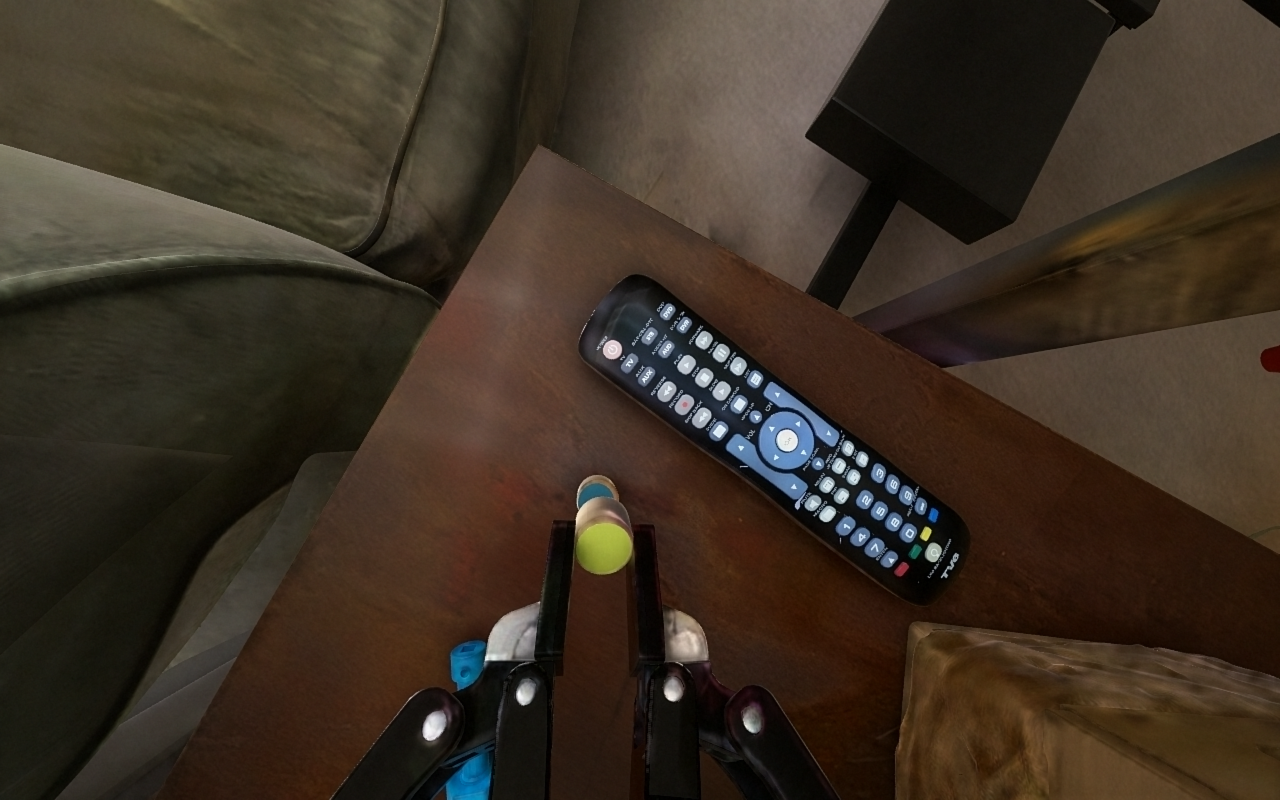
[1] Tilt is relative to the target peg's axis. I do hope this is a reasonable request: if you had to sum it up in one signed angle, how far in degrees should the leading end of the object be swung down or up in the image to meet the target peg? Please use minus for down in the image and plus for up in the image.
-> -11°

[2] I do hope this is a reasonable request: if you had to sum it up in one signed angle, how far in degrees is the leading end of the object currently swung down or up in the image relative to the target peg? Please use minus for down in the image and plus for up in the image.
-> +11°

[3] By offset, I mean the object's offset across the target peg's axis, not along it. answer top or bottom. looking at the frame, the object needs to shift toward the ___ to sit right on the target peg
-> top

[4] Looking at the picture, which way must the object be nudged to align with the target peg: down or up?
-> Up

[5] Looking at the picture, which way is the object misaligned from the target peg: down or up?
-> Down
